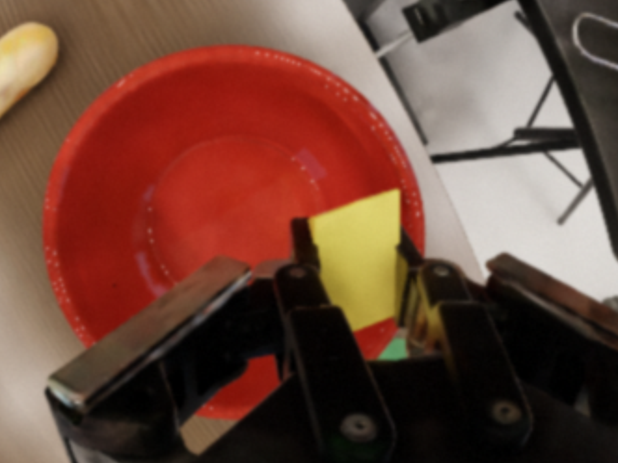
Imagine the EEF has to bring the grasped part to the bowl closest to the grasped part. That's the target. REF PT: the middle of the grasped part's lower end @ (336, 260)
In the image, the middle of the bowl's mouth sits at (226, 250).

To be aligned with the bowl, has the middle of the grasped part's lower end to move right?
no

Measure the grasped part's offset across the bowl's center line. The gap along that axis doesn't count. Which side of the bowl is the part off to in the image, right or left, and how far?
Right, 41.8 mm

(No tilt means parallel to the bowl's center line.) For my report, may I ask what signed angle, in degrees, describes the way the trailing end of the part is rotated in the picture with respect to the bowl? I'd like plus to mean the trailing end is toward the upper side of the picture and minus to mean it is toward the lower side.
+11°

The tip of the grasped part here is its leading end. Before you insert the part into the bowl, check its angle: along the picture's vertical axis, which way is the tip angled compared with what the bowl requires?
Down

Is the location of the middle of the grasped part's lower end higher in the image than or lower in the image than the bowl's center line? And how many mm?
1.8 mm lower

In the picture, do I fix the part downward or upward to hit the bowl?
Fix it upward in the picture.

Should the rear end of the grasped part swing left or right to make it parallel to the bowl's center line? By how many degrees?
0°
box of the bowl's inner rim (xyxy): [53, 61, 409, 409]
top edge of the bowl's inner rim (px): (226, 60)
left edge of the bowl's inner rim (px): (52, 245)
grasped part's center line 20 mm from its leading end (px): (345, 264)
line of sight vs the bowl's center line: 15°
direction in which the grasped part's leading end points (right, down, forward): [0.05, 0.07, 1.00]
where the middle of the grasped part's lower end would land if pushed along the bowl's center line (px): (333, 255)
